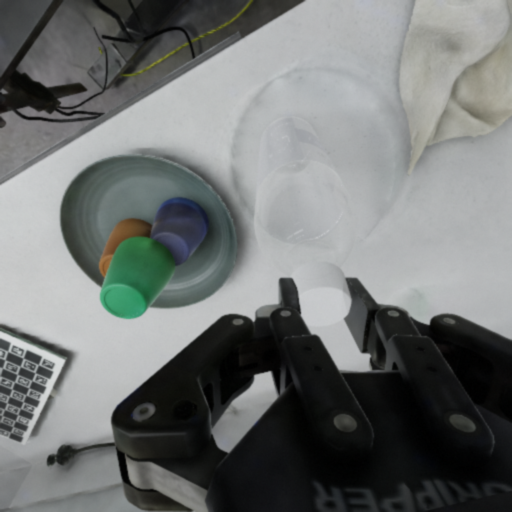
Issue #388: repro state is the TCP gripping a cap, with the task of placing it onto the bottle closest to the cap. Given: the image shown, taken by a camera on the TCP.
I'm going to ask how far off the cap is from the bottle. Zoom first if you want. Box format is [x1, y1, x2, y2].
[260, 210, 370, 320]
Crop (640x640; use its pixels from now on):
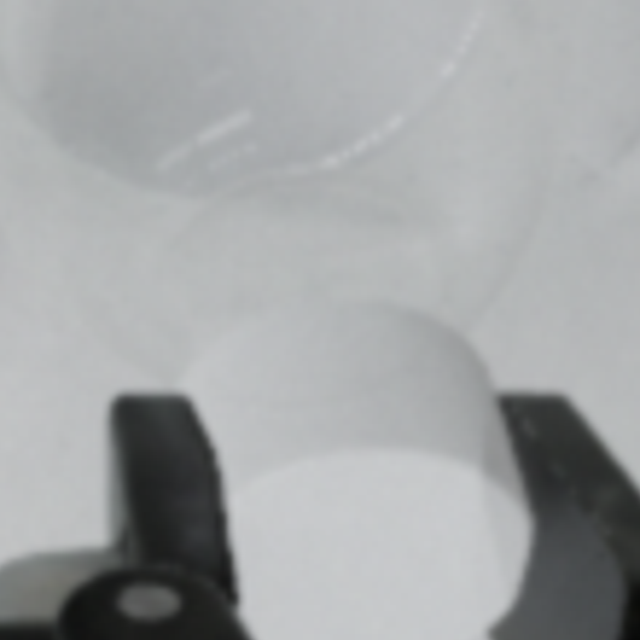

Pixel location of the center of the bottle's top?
[310, 319]

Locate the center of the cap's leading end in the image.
[328, 422]

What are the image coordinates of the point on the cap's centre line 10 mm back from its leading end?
[345, 504]

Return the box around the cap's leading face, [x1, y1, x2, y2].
[164, 300, 493, 531]

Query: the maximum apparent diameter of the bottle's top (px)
338

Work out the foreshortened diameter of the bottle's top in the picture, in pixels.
271

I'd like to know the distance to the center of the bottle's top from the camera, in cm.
19.1 cm

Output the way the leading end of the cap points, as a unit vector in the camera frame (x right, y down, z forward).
[0.00, -0.65, 0.76]

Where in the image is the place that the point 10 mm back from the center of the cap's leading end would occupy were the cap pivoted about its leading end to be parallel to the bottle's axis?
[343, 493]

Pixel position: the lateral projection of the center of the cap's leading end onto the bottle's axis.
[334, 436]

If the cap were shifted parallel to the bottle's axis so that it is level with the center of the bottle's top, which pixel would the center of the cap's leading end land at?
[304, 305]

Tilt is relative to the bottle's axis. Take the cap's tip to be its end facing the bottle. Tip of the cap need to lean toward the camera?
No

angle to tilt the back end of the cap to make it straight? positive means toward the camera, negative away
+8°

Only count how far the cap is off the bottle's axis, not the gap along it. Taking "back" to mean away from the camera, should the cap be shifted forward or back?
back

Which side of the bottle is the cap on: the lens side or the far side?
the lens side

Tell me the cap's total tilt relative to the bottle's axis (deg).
8
